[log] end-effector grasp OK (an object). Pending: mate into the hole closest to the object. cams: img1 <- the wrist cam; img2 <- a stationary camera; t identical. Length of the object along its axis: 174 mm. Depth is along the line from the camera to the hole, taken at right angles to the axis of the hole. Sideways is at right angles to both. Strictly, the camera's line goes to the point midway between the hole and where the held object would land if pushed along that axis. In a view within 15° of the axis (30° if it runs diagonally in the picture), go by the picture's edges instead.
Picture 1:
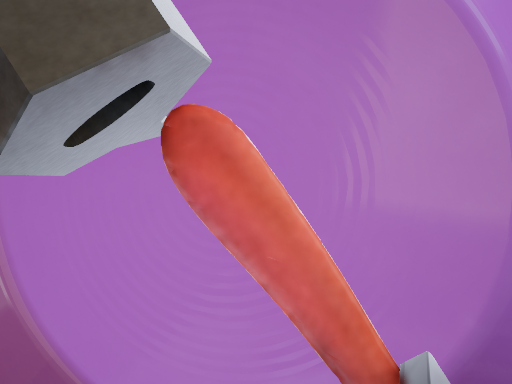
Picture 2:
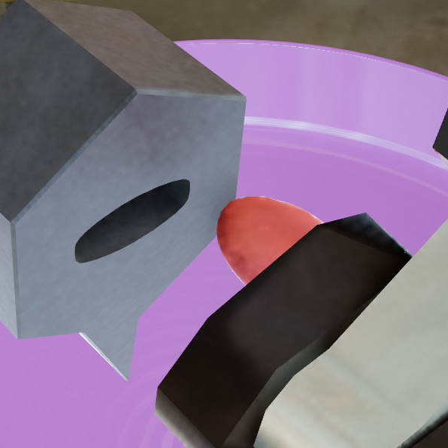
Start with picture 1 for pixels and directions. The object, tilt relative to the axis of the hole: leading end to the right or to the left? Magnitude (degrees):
left, 2 degrees
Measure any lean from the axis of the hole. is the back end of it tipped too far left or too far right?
right
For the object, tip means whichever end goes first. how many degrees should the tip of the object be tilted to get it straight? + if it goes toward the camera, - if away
-5°
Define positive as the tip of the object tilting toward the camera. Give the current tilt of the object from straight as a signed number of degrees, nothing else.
5
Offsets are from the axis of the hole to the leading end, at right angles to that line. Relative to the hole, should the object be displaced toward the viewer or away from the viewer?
Away from the viewer
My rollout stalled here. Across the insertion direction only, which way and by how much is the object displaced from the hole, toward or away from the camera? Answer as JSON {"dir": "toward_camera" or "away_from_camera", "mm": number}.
{"dir": "toward_camera", "mm": 6.4}
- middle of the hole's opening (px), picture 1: [109, 114]
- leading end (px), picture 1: [173, 108]
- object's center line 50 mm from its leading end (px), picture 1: [308, 303]
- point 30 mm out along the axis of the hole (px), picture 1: [182, 227]
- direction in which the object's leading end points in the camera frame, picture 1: [-0.57, -0.82, -0.01]
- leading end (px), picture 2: [230, 202]
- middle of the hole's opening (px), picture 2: [133, 220]
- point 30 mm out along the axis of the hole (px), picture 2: [254, 328]
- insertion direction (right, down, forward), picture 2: [-0.58, -0.59, 0.56]
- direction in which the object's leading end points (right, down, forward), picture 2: [-0.58, -0.65, 0.48]
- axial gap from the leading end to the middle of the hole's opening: 8.7 mm
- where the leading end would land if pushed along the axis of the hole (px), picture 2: [196, 174]
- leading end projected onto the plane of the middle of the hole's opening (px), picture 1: [151, 75]
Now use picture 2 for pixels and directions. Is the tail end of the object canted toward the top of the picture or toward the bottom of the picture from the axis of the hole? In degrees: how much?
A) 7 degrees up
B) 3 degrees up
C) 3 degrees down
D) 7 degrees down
C
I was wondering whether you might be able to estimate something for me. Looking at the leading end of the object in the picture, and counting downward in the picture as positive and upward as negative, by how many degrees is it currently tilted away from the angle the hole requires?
-3°
